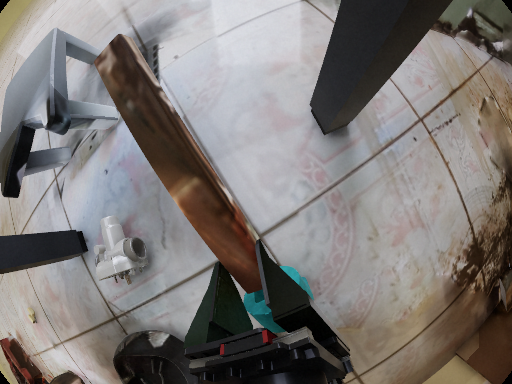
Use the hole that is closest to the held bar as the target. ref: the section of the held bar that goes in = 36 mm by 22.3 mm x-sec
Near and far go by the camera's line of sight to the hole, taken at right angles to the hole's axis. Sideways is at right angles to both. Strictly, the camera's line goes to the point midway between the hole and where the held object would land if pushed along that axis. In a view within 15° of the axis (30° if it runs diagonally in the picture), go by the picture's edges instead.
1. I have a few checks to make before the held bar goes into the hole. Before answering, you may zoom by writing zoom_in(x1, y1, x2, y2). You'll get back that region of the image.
zoom_in(170, 170, 340, 340)
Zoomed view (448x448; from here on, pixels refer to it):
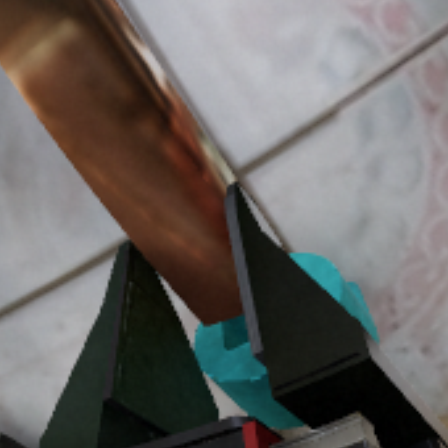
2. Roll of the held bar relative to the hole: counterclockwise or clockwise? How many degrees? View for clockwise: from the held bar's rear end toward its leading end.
clockwise, 12 deg
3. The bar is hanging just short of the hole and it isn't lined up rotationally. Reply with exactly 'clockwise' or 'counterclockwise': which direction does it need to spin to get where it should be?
counterclockwise
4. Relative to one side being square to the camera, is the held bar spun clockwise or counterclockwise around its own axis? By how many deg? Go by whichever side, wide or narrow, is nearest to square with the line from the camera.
clockwise, 29 deg
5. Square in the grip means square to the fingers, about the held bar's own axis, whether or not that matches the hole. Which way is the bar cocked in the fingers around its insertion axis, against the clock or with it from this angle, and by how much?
With the clock, 7°
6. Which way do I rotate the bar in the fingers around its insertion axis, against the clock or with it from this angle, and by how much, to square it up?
Against the clock, 7°
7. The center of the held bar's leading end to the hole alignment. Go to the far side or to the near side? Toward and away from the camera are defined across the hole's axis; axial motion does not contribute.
far side
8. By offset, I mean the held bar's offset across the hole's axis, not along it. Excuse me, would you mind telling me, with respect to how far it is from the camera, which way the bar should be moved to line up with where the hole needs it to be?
Farther from the camera
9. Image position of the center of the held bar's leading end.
(247, 292)
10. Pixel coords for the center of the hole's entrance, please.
(263, 312)
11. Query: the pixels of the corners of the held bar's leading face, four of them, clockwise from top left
(209, 287), (293, 254), (292, 297), (201, 328)
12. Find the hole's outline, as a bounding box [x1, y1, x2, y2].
[220, 272, 311, 353]
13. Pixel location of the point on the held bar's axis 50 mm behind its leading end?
(168, 190)
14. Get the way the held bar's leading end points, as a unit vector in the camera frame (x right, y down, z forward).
[0.52, 0.82, 0.25]
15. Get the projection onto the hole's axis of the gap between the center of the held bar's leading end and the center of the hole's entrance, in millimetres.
17.0 mm
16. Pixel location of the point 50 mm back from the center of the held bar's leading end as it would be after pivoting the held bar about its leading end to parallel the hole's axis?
(167, 190)
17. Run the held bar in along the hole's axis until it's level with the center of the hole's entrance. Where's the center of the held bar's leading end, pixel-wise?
(271, 320)
